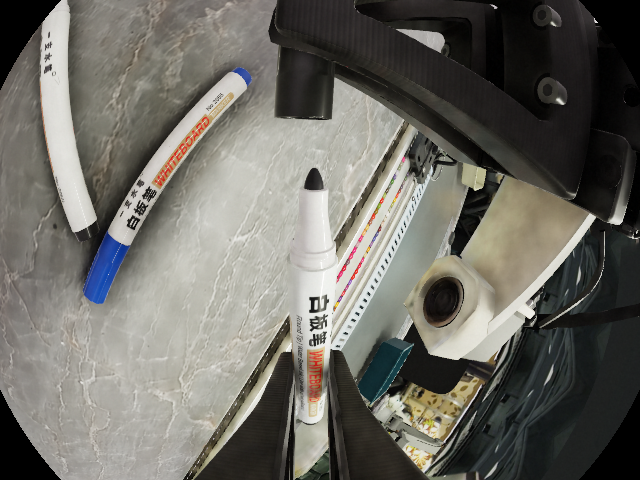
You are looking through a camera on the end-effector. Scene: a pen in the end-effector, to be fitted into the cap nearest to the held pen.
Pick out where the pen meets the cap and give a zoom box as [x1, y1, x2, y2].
[240, 90, 420, 270]
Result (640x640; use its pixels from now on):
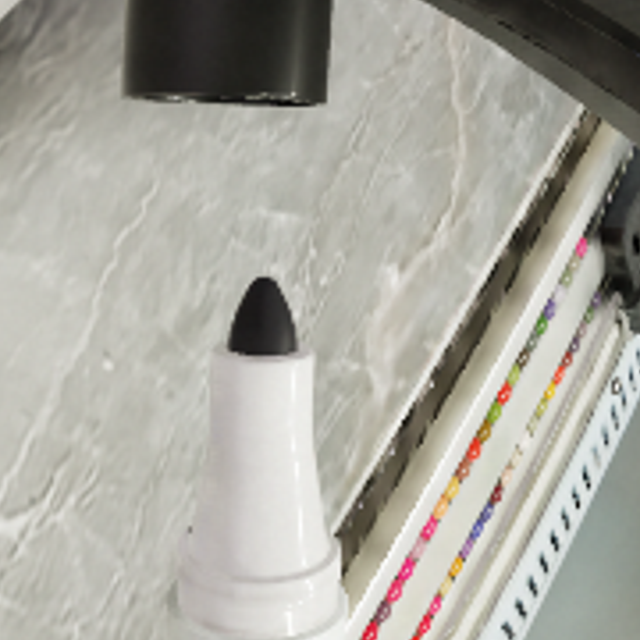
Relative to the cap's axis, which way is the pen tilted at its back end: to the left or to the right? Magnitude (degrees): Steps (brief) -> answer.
Leading end at (264, 276)
20 mm back along its center line: (258, 551)
If it were straight, that would be at (250, 551)
The difference has a component of 7.5 px to the right
At about 13.72 px/mm, that's 7.5 / 13.72 = 0.5 mm
Its back end leans asin(0.5 / 20) = 1° that way, so its leading end points to the left
Answer: Right, 1 degree
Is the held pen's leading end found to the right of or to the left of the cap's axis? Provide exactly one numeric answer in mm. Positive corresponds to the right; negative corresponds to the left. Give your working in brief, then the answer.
Leading end at (264, 276), cap at (223, 100)
Gap along the axis ≈ 11.5 mm
Pushed straight in, it lands at (274, 99)
Its miss has a component of 51.1 px to the right
Scale that way ≈ 15.35 px/mm
Offset = 51.1 / 15.35 = 3.3 mm
Answer: 3.3
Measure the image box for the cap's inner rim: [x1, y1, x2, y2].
[133, 95, 313, 106]
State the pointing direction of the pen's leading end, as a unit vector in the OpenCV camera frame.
[0.03, -0.90, -0.44]
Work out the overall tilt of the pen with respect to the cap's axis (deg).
2 degrees
